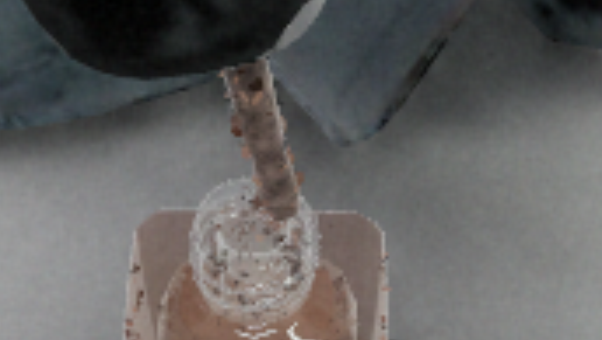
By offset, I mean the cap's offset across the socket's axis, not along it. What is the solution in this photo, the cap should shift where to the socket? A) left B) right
A

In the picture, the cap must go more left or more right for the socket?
More left

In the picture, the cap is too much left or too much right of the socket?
Too much right

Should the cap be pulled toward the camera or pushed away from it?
pushed

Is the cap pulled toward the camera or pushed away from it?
pulled

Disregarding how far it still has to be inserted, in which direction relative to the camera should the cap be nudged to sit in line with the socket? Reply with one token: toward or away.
away

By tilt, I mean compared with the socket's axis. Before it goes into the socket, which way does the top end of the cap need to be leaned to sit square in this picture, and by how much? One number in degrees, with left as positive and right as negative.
-10°

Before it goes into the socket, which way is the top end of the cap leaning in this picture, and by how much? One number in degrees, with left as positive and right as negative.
10°

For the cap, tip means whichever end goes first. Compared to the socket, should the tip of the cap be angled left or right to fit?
Left.
